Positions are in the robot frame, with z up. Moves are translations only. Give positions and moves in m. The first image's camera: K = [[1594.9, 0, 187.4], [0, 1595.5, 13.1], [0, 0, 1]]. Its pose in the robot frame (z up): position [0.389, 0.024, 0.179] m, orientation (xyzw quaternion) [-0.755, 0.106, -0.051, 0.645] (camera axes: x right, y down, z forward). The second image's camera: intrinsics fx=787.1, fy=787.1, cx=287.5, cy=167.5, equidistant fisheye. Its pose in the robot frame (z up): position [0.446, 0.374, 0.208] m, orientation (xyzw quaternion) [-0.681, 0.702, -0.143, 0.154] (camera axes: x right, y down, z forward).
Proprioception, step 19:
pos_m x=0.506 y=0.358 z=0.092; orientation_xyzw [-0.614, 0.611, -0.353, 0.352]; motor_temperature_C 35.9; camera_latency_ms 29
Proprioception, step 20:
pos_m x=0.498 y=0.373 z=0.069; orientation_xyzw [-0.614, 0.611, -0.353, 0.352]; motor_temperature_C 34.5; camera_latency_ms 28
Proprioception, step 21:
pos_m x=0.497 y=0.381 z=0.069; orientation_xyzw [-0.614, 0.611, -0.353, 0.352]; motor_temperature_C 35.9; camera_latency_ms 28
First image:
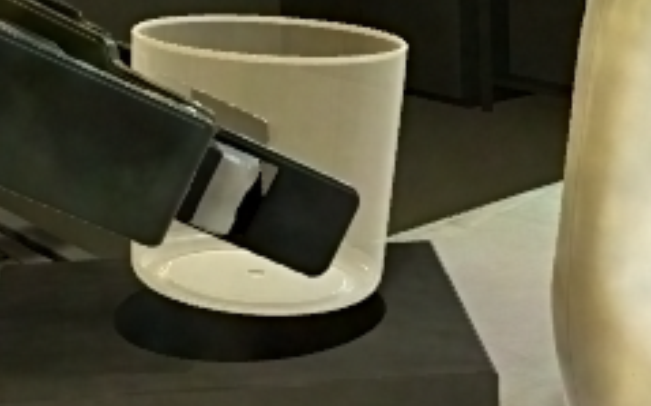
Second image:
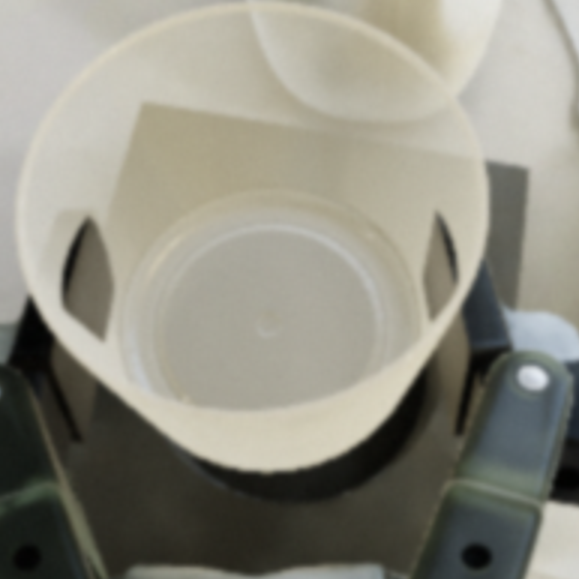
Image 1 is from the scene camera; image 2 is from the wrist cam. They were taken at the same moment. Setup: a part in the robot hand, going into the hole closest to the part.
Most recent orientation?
[-0.614, 0.611, -0.353, 0.352]
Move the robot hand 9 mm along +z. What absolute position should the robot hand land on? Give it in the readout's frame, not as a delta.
x=0.497 y=0.381 z=0.078
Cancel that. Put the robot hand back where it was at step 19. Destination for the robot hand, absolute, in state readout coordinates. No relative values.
x=0.506 y=0.358 z=0.092
